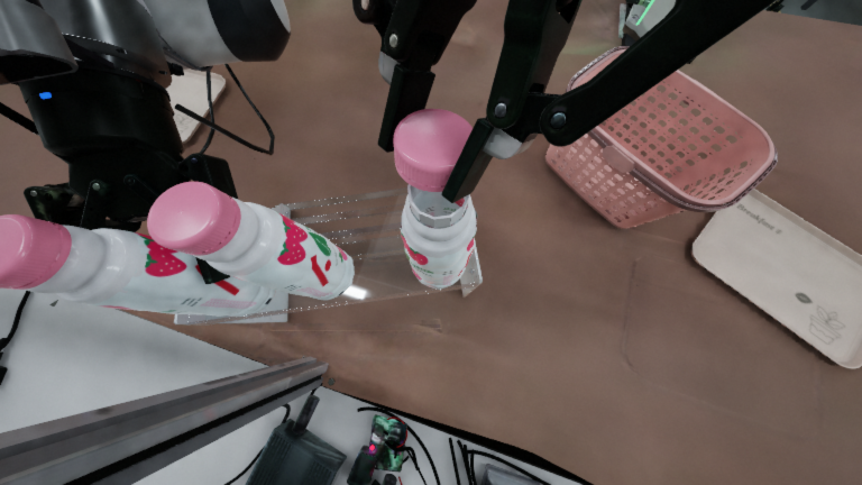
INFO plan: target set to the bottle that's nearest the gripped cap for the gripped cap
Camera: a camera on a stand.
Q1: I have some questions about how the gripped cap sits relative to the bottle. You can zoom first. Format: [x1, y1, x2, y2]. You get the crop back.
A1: [330, 110, 510, 290]
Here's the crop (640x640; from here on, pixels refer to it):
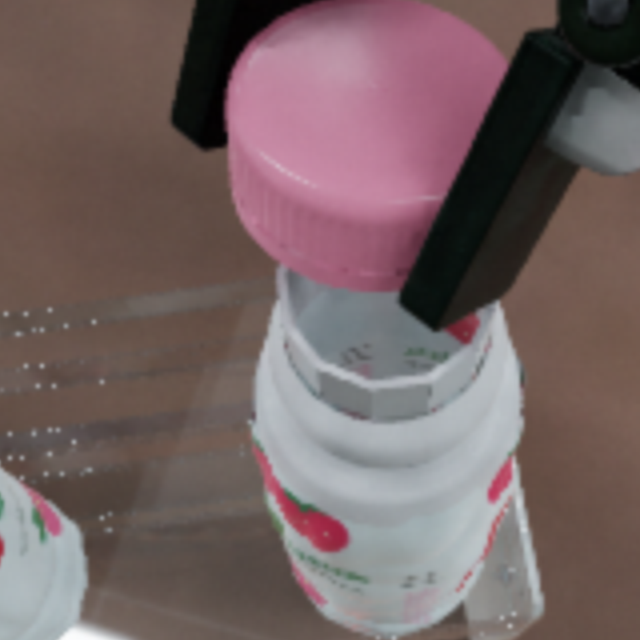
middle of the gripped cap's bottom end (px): (369, 179)
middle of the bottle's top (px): (387, 285)
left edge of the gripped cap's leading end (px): (231, 173)
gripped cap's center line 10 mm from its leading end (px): (374, 126)
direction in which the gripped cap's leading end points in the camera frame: [-0.06, 0.42, 0.90]
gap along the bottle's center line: 10.9 mm
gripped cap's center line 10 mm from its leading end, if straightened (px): (368, 135)
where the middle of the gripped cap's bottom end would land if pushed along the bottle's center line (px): (370, 220)
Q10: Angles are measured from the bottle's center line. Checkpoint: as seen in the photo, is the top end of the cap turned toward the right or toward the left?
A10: right
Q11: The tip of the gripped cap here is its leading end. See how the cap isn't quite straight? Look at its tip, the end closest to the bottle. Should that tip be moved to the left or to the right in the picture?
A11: Right
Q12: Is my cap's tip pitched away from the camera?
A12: No.
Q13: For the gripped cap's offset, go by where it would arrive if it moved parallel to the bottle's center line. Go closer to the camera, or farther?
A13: Closer.
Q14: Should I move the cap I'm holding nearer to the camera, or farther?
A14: I should move it nearer.
